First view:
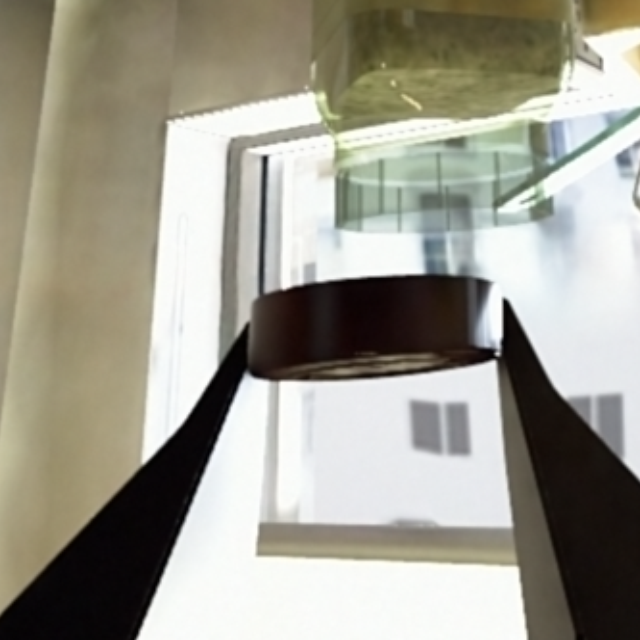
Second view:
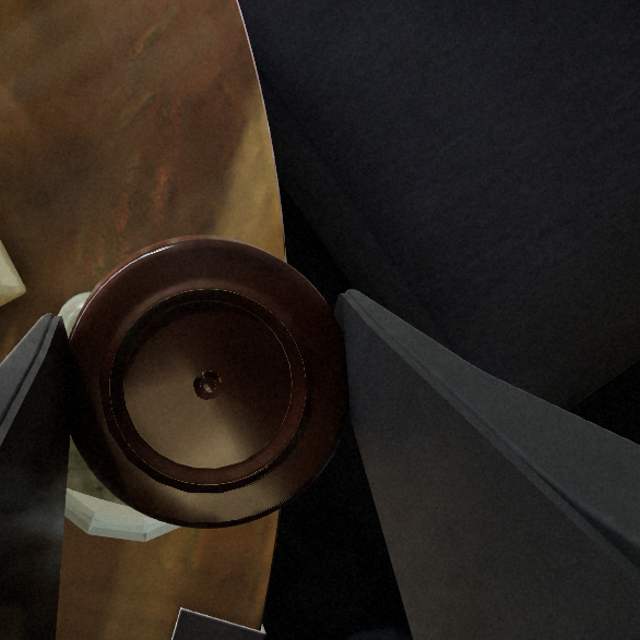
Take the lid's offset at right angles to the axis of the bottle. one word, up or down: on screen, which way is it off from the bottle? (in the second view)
up
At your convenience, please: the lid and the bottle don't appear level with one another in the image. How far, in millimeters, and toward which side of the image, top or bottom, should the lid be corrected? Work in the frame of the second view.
Toward the bottom, 11.4 mm
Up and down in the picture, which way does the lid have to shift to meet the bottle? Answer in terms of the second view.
Down
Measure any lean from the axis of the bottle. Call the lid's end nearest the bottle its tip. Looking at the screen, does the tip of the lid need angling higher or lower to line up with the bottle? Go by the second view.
Lower
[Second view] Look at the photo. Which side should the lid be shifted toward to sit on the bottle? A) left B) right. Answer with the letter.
A
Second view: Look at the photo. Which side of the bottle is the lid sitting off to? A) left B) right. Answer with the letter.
B
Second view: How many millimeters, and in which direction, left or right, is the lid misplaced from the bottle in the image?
11.7 mm, right
